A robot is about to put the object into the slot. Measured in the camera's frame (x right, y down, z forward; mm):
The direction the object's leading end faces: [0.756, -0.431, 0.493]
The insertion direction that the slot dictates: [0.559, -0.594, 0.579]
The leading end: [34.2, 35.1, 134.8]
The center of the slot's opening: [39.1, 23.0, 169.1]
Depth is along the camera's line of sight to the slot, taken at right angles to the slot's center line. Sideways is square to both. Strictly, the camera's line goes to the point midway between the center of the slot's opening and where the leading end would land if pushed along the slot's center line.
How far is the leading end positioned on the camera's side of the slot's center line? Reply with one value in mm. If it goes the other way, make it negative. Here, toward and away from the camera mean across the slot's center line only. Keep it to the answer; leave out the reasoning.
18
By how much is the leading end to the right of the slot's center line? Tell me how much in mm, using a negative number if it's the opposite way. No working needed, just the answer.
12
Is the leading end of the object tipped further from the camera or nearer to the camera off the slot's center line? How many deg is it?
1 deg further
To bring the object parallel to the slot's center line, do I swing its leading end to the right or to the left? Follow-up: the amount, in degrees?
15 deg left
